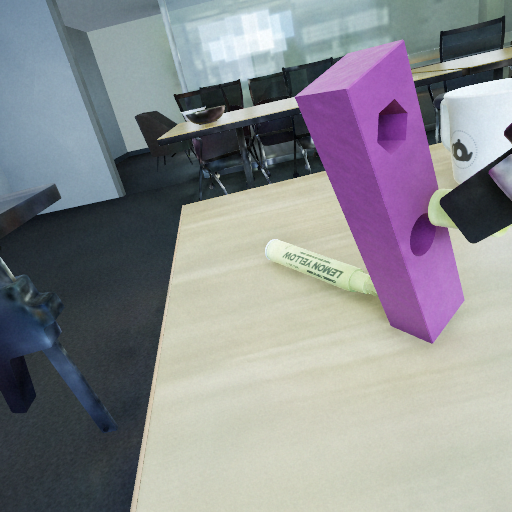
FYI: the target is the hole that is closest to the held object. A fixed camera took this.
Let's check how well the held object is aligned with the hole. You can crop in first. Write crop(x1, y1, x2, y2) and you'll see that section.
crop(310, 100, 500, 290)
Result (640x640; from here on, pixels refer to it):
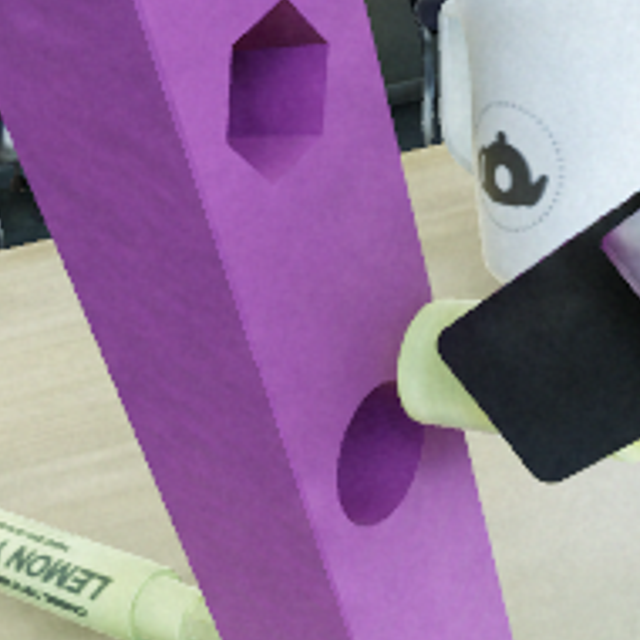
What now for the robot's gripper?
Swing the held object's rear end 2.3° toward the bottom of the picture, pivoting on its leading end. Shift the held object 12.7 mm toward the bottom of the picture and 4.8 mm to the near side. Then slide it straight in.
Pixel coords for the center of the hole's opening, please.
(381, 454)
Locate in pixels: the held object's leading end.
(433, 361)
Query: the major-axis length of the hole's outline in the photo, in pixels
151 px
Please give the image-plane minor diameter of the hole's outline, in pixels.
80 px
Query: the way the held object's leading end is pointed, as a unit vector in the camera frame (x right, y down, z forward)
[-0.55, -0.19, 0.81]
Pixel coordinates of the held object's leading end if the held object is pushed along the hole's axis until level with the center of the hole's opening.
(424, 360)
